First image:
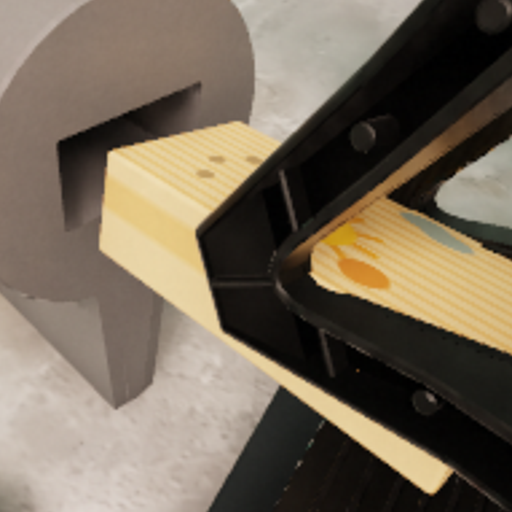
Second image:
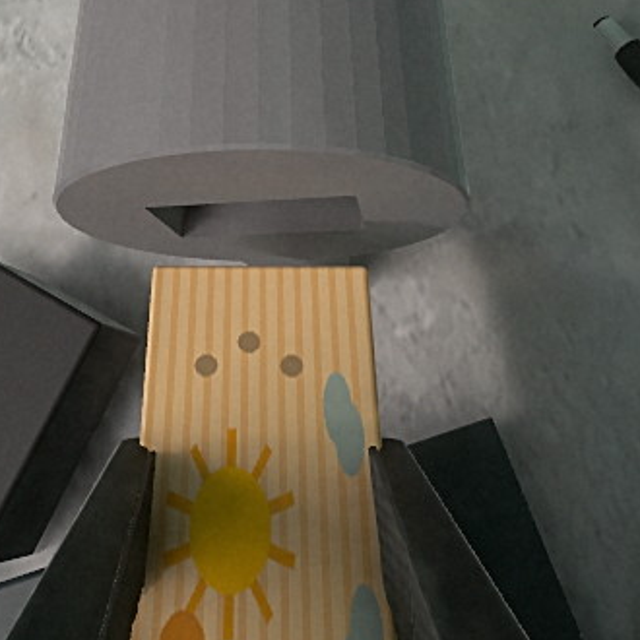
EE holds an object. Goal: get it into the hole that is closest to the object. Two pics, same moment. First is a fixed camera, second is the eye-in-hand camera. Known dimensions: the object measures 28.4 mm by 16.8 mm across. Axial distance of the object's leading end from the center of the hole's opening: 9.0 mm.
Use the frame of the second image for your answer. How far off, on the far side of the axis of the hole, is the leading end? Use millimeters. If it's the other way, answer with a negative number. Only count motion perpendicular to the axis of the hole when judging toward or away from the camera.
0

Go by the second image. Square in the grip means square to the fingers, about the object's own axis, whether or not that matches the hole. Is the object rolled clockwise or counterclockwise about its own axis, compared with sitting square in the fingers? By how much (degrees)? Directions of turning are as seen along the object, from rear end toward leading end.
Counterclockwise, 1 deg

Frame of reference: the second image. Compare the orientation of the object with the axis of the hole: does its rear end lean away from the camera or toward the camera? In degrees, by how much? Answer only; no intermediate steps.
Toward, 4 deg

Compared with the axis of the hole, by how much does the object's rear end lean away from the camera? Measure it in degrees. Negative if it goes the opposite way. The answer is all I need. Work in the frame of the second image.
-4

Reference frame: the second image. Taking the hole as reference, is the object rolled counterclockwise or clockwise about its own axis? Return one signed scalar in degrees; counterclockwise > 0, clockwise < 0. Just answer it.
-12

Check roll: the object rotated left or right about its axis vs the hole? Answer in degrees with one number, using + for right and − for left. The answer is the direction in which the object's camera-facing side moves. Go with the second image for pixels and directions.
12

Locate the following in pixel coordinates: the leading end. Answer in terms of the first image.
(171, 181)

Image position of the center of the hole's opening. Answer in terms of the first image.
(135, 155)

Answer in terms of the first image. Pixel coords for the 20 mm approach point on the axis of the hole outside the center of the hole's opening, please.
(219, 216)

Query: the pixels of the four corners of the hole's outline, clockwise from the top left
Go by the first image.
(56, 141), (202, 80), (196, 166), (65, 233)

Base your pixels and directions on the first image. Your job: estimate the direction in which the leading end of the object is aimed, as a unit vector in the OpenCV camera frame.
[-0.73, -0.47, 0.50]

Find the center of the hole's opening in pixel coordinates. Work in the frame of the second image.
(260, 218)

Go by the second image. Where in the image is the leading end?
(260, 281)

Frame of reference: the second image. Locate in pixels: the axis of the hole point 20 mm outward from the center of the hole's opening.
(260, 367)

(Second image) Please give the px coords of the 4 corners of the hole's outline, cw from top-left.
(143, 207), (355, 195), (367, 229), (182, 238)

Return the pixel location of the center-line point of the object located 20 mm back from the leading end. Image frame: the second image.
(260, 442)

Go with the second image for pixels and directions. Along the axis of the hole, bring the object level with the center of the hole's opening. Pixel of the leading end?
(260, 218)

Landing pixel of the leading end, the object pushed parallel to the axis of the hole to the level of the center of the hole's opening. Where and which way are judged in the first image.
(135, 155)
